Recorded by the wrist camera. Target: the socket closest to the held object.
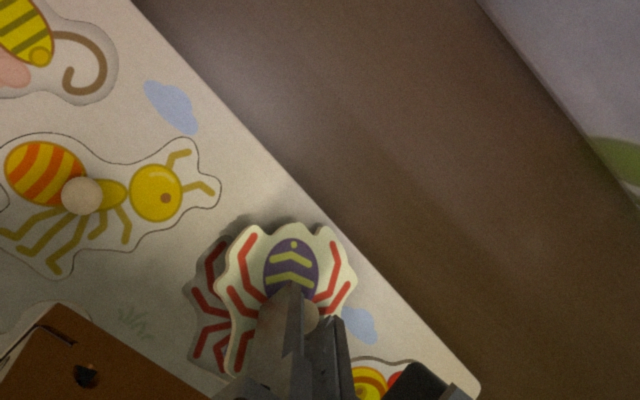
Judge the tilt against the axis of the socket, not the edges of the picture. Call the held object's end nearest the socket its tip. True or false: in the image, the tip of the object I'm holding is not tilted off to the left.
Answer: False
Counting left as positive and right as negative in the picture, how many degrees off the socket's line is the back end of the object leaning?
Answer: -13.9°
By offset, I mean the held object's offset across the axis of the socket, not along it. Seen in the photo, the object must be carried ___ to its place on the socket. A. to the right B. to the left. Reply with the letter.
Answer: B
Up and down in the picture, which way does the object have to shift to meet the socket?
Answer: Down
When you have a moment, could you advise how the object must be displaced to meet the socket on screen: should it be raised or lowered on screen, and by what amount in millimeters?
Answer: Lowered, 6.8 mm
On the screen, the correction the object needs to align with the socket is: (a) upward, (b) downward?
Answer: (b) downward
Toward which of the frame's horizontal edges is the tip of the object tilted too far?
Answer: Toward the bottom edge
